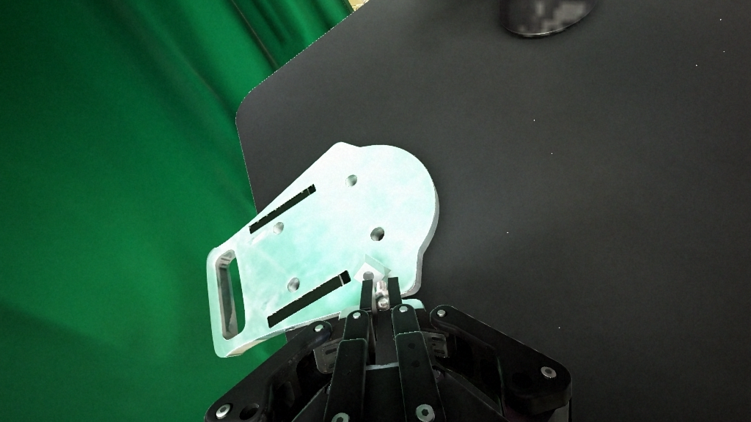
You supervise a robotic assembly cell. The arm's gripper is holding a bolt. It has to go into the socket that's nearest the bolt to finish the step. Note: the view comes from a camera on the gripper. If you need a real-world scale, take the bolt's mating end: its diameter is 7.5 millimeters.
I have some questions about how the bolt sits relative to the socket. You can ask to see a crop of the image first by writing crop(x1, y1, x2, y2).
crop(320, 230, 420, 330)
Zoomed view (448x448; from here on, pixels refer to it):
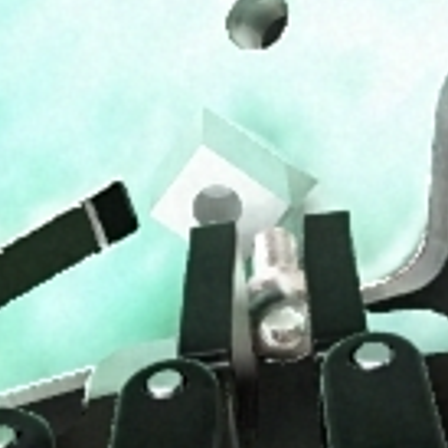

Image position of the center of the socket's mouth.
[217, 208]

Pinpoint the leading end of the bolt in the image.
[275, 248]

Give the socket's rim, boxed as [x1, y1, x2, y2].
[192, 184, 242, 232]

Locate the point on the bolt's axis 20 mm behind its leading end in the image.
[281, 314]

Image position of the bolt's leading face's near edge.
[273, 227]

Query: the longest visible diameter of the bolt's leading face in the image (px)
46 px

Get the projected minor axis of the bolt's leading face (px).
42 px

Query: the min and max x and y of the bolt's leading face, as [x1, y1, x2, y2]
[252, 227, 297, 269]

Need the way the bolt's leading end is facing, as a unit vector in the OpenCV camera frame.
[-0.03, -0.21, 0.98]

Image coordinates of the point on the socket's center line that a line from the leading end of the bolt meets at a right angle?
[217, 210]

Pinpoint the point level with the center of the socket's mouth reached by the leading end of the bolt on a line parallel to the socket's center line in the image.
[274, 246]

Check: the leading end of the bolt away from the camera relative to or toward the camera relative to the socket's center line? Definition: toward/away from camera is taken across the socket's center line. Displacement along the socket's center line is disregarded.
Away

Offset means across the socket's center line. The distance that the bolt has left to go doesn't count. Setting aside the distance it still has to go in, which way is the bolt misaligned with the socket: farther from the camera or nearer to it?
Farther

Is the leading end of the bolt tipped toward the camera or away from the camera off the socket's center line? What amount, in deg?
Toward, 3 degrees

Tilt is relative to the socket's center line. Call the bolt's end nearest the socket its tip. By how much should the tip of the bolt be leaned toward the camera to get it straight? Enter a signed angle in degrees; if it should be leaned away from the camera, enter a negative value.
-3°

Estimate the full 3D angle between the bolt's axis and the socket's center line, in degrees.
3 degrees
